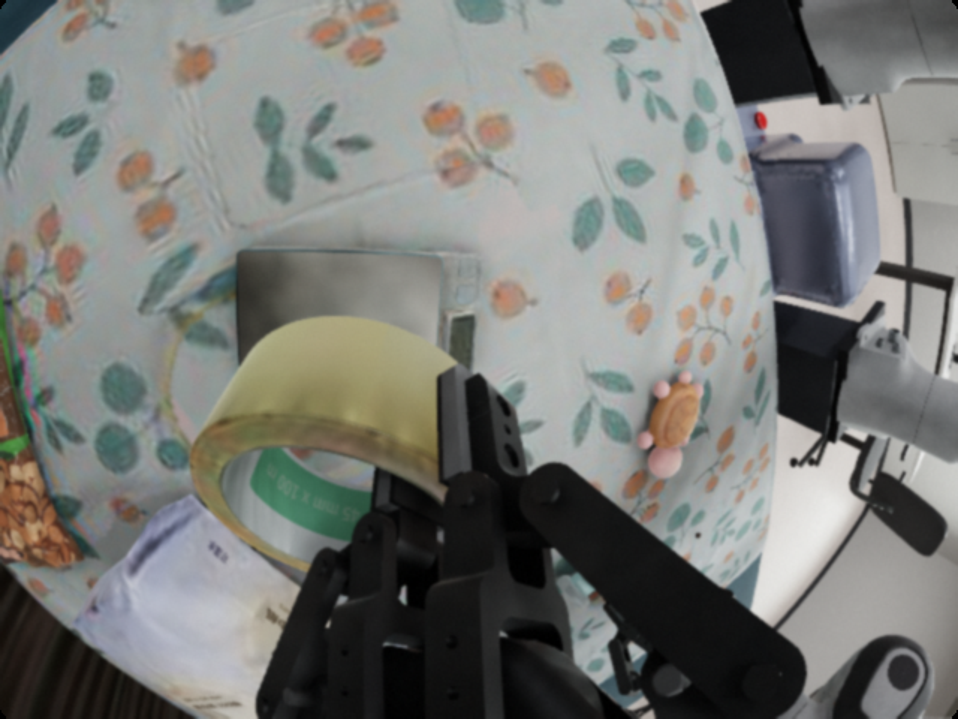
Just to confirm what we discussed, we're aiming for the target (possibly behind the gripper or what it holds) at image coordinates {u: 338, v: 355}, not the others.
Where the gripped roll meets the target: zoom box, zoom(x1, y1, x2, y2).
zoom(110, 130, 550, 570)
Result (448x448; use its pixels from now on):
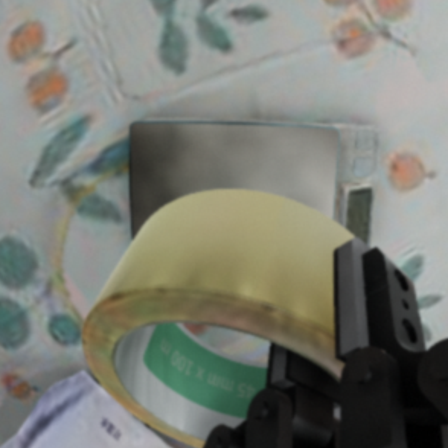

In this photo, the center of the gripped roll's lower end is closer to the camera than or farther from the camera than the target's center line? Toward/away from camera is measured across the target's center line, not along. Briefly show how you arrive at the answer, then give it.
Leading end at (255, 304), target at (232, 228)
Gap along the axis ≈ 46.7 mm
Pushed straight on, it lands at (247, 261)
Its miss has a component of 34.5 px farther from the camera
Scale that way ≈ 2.04 px/mm
Offset = 34.5 / 2.04 = 16.9 mm
=> Farther

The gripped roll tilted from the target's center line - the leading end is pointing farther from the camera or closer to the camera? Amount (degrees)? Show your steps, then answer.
Leading end at (255, 304)
30 mm back along its center line: (237, 370)
If it were straight, that would be at (263, 345)
The difference has a component of 26.8 px farther from the camera
At about 2.63 px/mm, that's 26.8 / 2.63 = 10.2 mm
Its back end leans asin(10.2 / 30) = 20° that way, so its leading end points closer to the camera
=> 20 deg closer

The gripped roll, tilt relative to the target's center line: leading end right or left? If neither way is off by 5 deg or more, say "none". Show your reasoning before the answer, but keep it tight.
Leading end at (255, 304)
30 mm back along its center line: (237, 370)
If it were straight, that would be at (263, 345)
The difference has a component of 29.7 px left
At about 3.11 px/mm, that's 29.7 / 3.11 = 9.5 mm
Its back end leans asin(9.5 / 30) = 18° that way, so its leading end points right
=> Right
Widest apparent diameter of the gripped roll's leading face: 264 px
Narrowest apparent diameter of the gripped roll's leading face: 181 px
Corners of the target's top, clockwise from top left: (128, 120), (342, 126), (329, 318), (140, 324)
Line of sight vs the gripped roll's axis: 49 deg
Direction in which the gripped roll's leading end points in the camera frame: [-0.01, -0.60, 0.80]
